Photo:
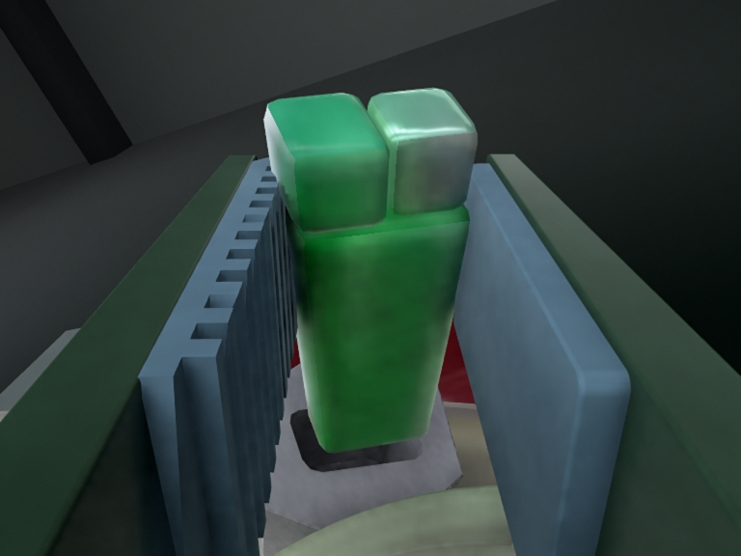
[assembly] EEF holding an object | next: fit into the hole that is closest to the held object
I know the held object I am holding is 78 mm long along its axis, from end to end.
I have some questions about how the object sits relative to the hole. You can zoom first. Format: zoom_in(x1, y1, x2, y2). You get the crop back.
zoom_in(150, 96, 610, 556)
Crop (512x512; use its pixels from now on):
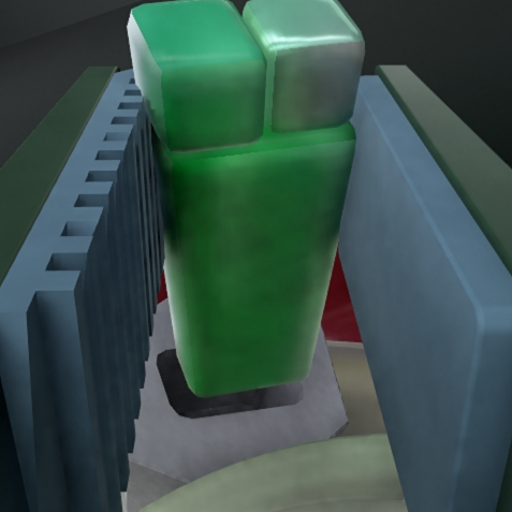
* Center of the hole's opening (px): (230, 376)
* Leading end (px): (242, 367)
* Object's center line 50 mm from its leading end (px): (253, 203)
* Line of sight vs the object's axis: 23 degrees
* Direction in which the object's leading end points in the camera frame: [-0.03, 0.59, 0.81]
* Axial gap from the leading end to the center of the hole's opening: 3.2 mm
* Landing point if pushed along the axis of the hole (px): (240, 374)
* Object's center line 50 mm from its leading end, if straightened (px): (295, 205)
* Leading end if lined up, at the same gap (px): (232, 369)

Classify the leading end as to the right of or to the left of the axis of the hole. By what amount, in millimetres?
Right, 1.6 mm

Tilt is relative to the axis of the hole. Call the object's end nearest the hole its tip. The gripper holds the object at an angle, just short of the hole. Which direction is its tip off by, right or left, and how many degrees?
Right, 6 degrees

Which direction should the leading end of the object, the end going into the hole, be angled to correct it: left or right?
left

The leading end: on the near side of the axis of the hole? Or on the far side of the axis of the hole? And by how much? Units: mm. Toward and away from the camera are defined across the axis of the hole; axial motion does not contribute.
Far side, 1.0 mm

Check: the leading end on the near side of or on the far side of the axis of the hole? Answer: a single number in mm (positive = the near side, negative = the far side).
-1.0
